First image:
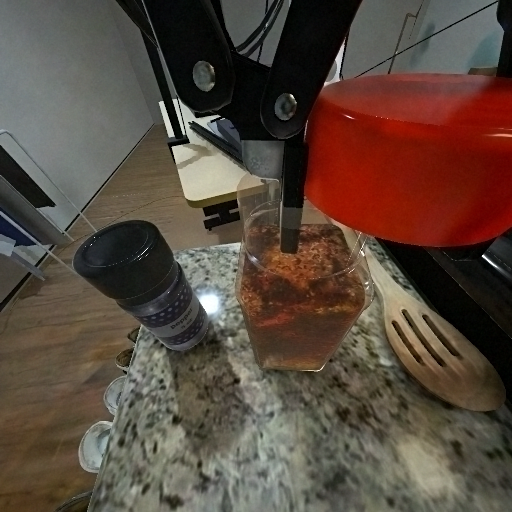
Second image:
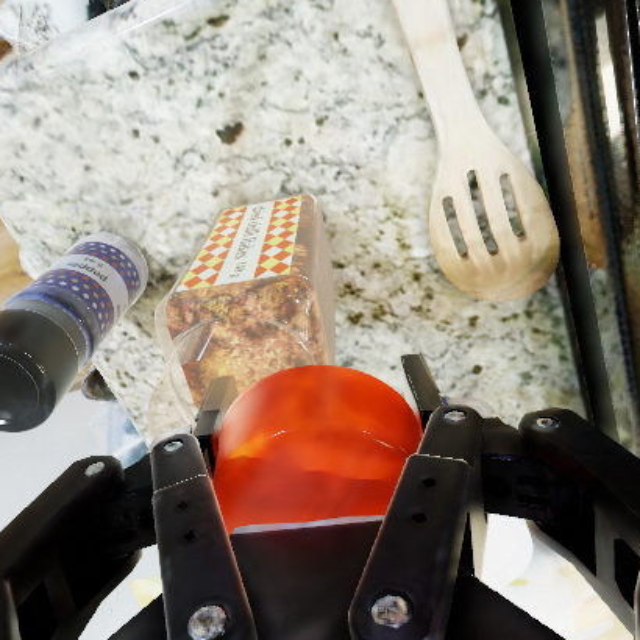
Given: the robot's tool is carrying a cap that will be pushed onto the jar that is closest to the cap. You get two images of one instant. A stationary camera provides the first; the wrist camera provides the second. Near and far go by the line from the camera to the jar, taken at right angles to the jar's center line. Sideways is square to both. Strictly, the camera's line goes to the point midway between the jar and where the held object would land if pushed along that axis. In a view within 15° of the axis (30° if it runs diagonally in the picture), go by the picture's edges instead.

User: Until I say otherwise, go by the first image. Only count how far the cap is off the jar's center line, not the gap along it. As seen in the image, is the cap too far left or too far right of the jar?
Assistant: Too far right
